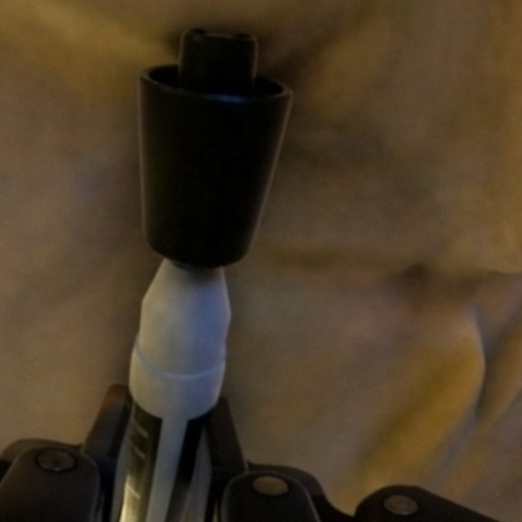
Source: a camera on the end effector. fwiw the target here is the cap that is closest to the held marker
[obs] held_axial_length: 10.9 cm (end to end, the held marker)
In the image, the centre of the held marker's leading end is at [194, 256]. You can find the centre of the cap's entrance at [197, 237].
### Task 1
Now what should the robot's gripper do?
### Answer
It's lined up and straight, so push it straight in.

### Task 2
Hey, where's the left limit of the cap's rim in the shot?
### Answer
[147, 230]

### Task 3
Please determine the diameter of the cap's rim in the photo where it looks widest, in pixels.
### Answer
101 px

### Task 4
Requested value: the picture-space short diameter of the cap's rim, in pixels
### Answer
52 px

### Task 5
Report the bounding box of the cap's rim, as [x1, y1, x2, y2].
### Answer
[147, 213, 248, 266]

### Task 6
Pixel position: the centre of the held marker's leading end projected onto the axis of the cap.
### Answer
[195, 257]

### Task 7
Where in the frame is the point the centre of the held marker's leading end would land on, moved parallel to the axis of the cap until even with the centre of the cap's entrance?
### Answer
[196, 237]
